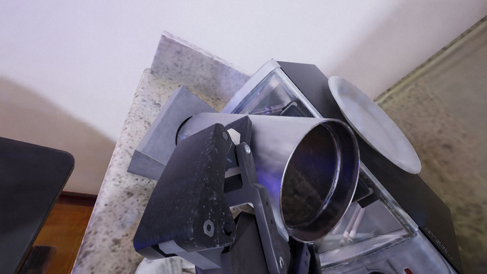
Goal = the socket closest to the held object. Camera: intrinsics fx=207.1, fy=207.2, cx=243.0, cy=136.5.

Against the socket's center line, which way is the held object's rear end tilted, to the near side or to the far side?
near side
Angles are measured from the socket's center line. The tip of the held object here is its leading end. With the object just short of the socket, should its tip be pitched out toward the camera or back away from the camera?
Out toward the camera
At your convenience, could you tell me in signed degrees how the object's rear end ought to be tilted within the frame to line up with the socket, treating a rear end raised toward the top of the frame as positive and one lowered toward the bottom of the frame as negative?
+7.9°
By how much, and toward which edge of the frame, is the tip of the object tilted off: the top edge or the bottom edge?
7.9° toward the top edge
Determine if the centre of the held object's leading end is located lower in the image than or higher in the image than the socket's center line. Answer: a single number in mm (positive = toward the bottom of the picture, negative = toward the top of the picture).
-4
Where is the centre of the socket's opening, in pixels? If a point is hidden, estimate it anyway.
(201, 140)
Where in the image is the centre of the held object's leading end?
(205, 138)
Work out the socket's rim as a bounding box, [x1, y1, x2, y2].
[175, 114, 223, 166]
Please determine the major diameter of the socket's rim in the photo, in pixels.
51
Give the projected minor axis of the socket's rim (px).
47
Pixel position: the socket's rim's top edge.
(202, 114)
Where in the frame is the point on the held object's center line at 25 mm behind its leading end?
(213, 140)
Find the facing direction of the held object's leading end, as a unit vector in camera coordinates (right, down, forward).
[-0.55, -0.14, 0.82]
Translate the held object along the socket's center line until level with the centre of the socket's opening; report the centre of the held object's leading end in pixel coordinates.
(202, 138)
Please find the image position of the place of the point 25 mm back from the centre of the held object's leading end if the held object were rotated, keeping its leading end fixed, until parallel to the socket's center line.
(214, 138)
